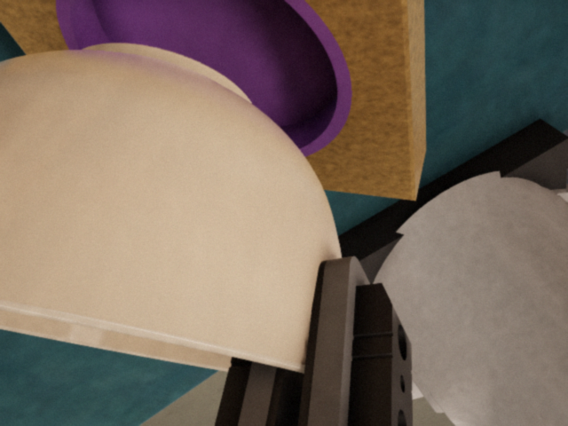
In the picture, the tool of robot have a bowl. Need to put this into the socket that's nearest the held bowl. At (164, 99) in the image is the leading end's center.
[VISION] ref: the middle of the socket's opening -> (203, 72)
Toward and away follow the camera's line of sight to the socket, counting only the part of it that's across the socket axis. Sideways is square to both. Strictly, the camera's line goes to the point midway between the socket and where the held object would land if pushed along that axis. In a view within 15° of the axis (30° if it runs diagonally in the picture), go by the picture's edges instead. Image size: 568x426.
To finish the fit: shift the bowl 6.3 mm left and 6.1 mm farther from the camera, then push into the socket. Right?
Not yet. That move goes the wrong way. Swing the bowl's back end 10° left and 7° closer to the camera, pivoting on its leading end. Shift the bowl 6.3 mm right and 6.1 mm farther from the camera. Then push it straight in.

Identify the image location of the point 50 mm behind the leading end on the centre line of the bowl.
(114, 281)

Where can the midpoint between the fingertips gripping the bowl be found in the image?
(327, 315)

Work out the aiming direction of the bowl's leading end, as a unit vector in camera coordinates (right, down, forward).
[0.17, -0.94, 0.30]

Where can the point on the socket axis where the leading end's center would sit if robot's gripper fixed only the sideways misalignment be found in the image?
(180, 120)

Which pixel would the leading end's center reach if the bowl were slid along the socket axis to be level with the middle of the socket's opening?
(188, 49)
